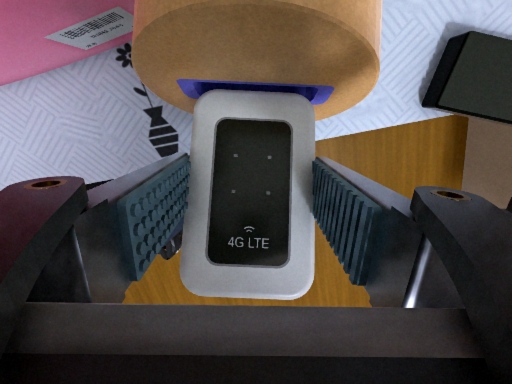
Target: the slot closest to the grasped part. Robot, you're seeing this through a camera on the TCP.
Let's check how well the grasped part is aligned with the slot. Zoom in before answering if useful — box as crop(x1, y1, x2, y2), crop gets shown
crop(80, 0, 390, 310)
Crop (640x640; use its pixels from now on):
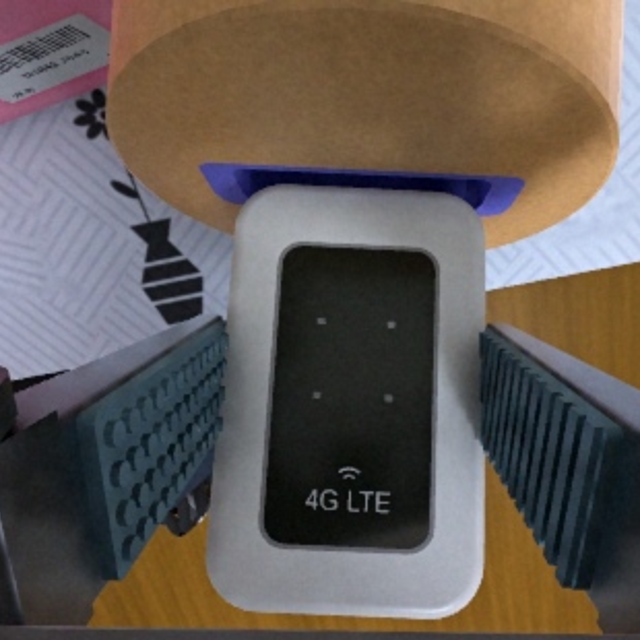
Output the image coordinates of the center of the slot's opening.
[362, 192]
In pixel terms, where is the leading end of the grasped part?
[362, 200]
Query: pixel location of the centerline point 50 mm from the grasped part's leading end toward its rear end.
[352, 407]
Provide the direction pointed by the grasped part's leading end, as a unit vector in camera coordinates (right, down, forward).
[0.04, -0.99, 0.16]
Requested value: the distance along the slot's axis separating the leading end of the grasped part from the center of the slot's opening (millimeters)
2.2 mm
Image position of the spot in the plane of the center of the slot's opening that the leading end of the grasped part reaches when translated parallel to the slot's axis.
[362, 191]
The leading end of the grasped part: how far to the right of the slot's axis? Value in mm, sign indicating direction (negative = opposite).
0.2
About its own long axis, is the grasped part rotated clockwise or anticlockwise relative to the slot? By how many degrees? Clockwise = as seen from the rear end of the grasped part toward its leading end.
clockwise, 1°
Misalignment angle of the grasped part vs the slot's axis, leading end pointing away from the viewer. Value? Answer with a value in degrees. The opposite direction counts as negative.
7
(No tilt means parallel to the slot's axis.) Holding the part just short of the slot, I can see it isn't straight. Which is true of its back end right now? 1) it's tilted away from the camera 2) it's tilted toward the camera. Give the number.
2
